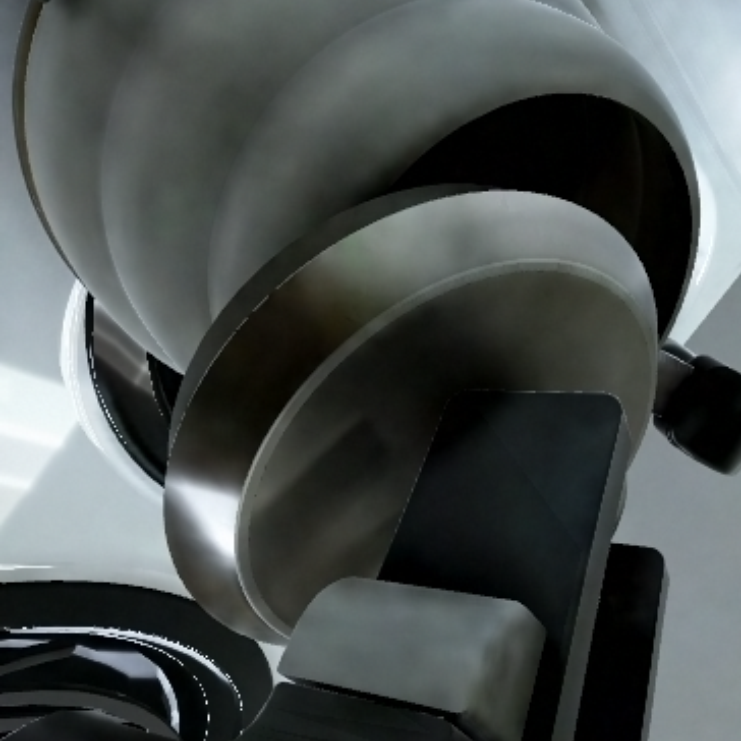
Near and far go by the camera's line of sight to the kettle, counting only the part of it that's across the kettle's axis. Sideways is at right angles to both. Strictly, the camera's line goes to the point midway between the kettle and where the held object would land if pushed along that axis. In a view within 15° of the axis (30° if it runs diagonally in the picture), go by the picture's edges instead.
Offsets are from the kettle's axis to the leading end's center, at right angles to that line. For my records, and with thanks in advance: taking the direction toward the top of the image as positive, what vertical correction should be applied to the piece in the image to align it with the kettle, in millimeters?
+24.4 mm
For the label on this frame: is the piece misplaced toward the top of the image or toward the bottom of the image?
Bottom
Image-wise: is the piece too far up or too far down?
Too far down
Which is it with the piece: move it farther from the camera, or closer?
Move it farther from the camera, 8.0 mm.
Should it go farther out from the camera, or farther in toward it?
Farther out from the camera, 8.0 mm.
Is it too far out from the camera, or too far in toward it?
Too far in toward the camera, 8.0 mm.
